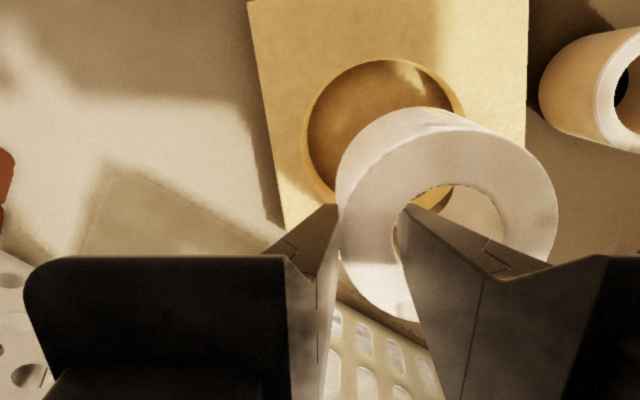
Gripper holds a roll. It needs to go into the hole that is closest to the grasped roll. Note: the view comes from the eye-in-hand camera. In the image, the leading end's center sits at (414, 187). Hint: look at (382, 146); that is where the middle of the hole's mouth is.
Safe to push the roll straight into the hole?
No. Swing the roll's tail end 5.3 deg left and 2.6 deg up in the image, pivoting on its leading end. Shift the roll 12.6 mm left and 14.1 mm up in the image. Then guide it straight in.
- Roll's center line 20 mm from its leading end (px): (427, 206)
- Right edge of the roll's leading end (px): (494, 187)
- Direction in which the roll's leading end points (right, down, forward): [0.02, -0.36, 0.93]
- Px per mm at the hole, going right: 2.6
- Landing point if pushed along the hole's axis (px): (412, 182)
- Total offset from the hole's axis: 18.8 mm
